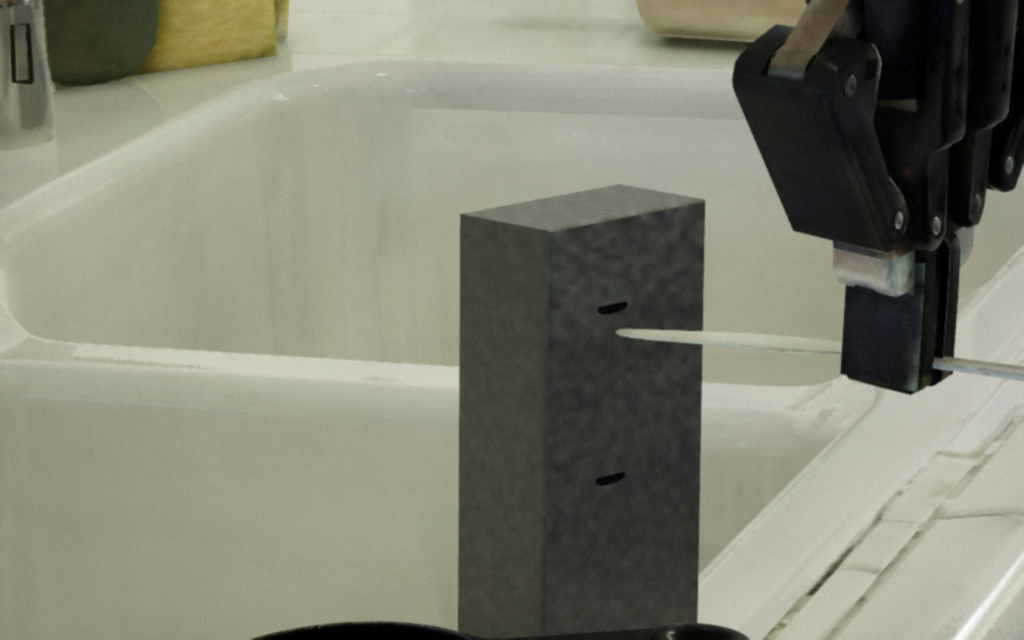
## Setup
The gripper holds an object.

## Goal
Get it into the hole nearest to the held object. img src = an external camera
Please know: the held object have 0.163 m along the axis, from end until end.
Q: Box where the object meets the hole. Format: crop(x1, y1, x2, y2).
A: crop(570, 220, 740, 390)
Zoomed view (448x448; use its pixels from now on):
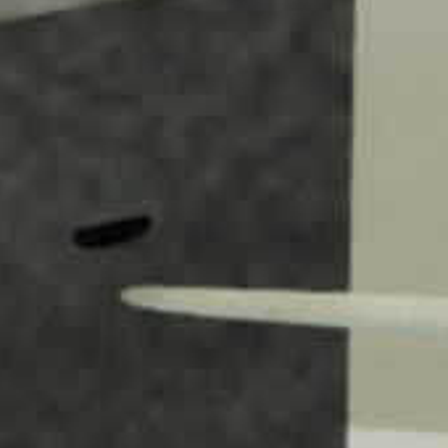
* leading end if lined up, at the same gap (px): (133, 238)
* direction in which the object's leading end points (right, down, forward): [-0.84, -0.11, 0.53]
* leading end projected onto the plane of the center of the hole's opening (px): (100, 288)
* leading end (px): (122, 292)
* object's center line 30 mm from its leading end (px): (391, 326)

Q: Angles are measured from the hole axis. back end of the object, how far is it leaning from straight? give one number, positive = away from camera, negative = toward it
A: +10°

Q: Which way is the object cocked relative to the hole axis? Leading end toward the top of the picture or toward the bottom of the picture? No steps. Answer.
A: down

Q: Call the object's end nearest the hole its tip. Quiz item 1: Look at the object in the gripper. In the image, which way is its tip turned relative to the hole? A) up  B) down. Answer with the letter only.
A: B
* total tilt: 11°
